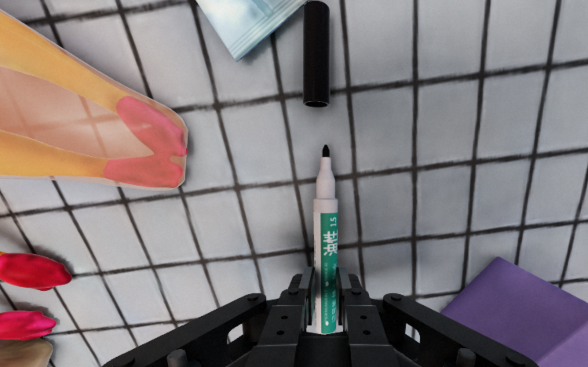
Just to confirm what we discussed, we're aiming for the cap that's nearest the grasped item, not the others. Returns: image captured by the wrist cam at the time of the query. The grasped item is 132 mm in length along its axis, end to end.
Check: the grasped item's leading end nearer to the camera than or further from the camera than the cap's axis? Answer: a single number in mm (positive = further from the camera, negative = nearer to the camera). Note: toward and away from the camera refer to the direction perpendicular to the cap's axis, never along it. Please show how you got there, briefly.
Leading end at x=325, y=144, cap at x=316, y=104
Gap along the axis ≈ 20.3 mm
Pushed straight in, it lands at x=326, y=105
Its miss has a component of 0.7 px further from the camera
Scale that way ≈ 0.44 px/mm
Offset = 0.7 / 0.44 = 1.6 mm
Answer: 1.6
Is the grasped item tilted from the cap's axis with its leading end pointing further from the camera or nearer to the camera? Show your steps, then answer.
If it were straight, the grasped item would be seen about 85° from end-on
It's seen about 79° from end-on
Its back end leans 85 - 79 = 6° nearer to the camera, so its leading end points further from the camera
Answer: further
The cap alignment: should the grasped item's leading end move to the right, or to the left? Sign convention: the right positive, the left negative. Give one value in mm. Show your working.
Leading end at x=325, y=144, cap at x=316, y=104
Gap along the axis ≈ 20.3 mm
Pushed straight in, it lands at x=326, y=105
Its miss has a component of 9.9 px to the right
Scale that way ≈ 1.79 px/mm
Offset = 9.9 / 1.79 = 5.5 mm
Answer: -5.5
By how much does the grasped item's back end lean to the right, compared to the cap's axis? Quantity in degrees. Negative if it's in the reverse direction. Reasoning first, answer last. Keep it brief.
Leading end at x=325, y=144
50 mm back along its center line: x=325, y=228
If it were straight, that would be at x=324, y=226
The difference has a component of 0.8 px to the right
At about 1.53 px/mm, that's 0.8 / 1.53 = 0.5 mm
Its back end leans asin(0.5 / 50) = 1° that way, so its leading end points to the left
Answer: 1
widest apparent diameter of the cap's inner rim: 21 px
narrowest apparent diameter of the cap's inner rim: 5 px
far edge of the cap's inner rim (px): x=316, y=107
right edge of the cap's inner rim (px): x=327, y=104
